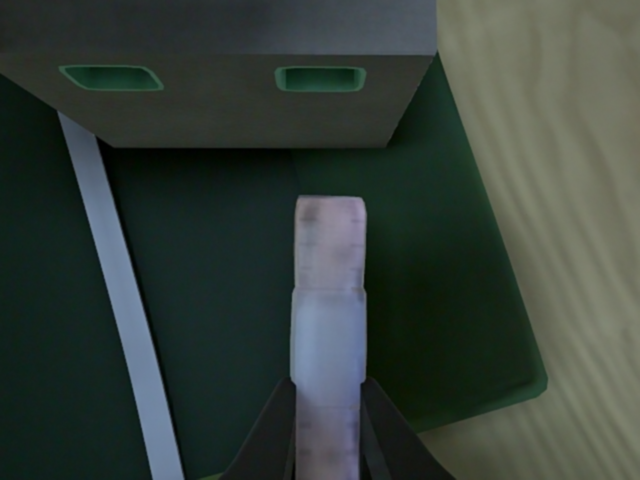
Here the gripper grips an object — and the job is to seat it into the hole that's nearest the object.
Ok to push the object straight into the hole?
No. Tilt the object's back end 4.1° farther from the camera, pivoting on its leading end. Turn it 4.4° counterclockwise, as seen from its back end. Move the object 2.0 mm left and 9.5 mm closer to the camera. Then guide it straight in.
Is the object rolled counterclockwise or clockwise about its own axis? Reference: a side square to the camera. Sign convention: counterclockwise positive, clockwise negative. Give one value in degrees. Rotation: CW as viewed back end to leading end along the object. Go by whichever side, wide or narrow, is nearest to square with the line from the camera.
-5.9
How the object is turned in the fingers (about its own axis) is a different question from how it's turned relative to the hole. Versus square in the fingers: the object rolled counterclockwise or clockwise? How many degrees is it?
3.7° clockwise
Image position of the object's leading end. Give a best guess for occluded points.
[329, 197]
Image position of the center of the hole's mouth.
[320, 79]
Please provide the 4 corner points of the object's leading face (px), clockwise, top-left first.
[297, 192], [366, 194], [359, 203], [295, 201]
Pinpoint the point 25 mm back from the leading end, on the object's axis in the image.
[328, 316]
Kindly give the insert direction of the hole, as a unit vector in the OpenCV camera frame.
[0.00, -1.00, 0.07]
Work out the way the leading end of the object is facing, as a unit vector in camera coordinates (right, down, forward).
[0.02, -0.99, 0.14]
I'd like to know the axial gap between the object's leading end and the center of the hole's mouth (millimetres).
22.2
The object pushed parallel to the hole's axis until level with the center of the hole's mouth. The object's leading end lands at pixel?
[329, 96]
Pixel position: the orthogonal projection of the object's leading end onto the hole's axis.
[320, 190]
